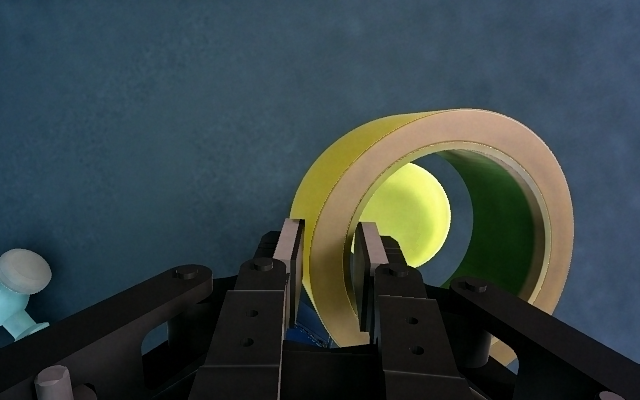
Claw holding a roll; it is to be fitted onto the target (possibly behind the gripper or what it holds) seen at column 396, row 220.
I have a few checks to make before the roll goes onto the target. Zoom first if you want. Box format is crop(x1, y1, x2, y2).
crop(190, 40, 550, 400)
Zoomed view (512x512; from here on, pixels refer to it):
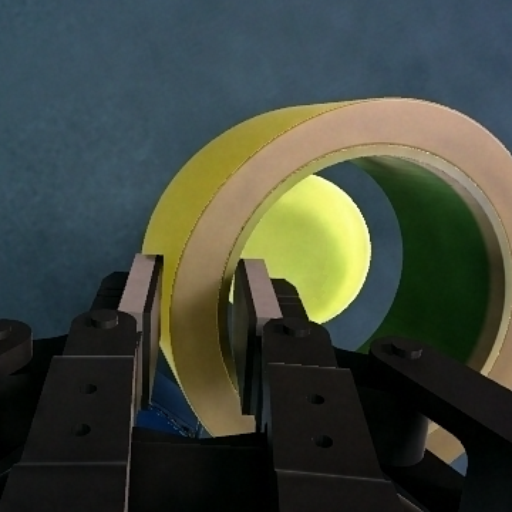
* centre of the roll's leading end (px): [298, 264]
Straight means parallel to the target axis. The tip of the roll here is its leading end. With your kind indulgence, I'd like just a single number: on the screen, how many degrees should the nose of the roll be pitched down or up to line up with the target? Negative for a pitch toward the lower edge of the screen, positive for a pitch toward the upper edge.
-6°
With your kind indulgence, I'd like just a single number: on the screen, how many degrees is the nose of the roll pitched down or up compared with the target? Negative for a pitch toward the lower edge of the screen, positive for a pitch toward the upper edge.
+6°
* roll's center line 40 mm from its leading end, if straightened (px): [307, 280]
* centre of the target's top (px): [293, 257]
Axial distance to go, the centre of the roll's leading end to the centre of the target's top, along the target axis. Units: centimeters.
Unclear when looking along the axis: about 1.30 to 3.70 cm. A side view would settle it.
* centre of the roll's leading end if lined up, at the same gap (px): [297, 263]
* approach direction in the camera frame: [0.12, -0.05, 0.99]
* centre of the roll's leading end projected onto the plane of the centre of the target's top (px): [294, 257]
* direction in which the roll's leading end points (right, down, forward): [-0.21, -0.15, 0.97]
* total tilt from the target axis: 20 degrees
